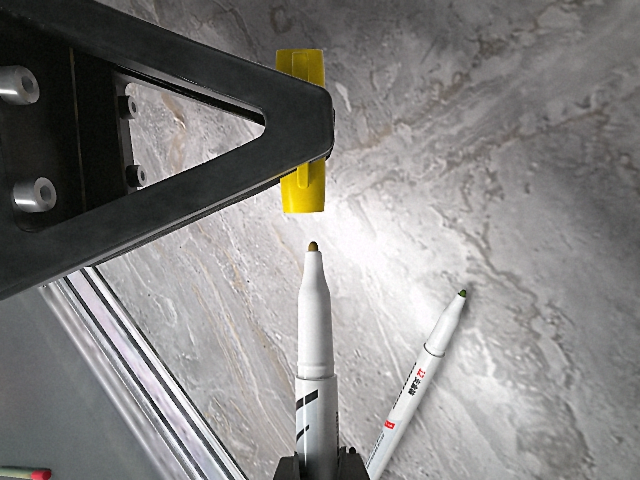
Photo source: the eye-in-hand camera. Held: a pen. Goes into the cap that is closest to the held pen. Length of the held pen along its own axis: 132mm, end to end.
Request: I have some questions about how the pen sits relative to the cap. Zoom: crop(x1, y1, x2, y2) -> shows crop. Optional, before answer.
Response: crop(210, 170, 380, 340)
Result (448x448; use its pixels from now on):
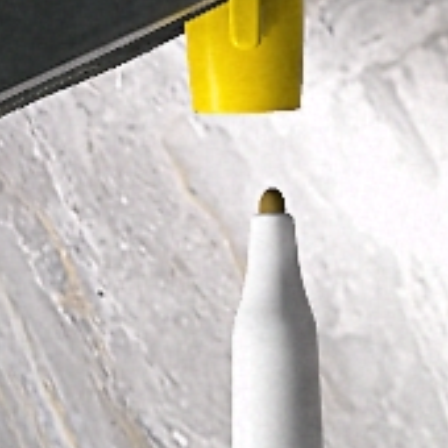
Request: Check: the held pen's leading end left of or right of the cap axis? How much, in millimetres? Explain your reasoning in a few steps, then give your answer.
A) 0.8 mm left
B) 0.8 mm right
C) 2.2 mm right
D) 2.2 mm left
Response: Leading end at (271, 187), cap at (247, 109)
Gap along the axis ≈ 6.9 mm
Pushed straight in, it lands at (270, 114)
Its miss has a component of 22.7 px right
Scale that way ≈ 10.3 px/mm
Offset = 22.7 / 10.3 = 2.2 mm
Answer: C
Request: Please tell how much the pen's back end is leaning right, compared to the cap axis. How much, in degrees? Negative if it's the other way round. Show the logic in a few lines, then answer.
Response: Leading end at (271, 187)
20 mm back along its center line: (276, 402)
If it were straight, that would be at (276, 389)
The difference has a component of 0.8 px left
At about 10.54 px/mm, that's 0.8 / 10.54 = 0.1 mm
Its back end leans asin(0.1 / 20) = 0° that way
Answer: 0
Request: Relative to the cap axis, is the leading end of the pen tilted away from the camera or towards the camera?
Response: away
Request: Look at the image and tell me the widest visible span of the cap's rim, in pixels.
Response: 95 px
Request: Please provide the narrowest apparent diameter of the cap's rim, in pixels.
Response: 6 px
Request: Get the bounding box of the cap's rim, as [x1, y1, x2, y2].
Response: [199, 106, 294, 113]
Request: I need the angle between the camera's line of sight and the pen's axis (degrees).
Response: 82°
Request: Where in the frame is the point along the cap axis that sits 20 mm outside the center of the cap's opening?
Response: (252, 303)
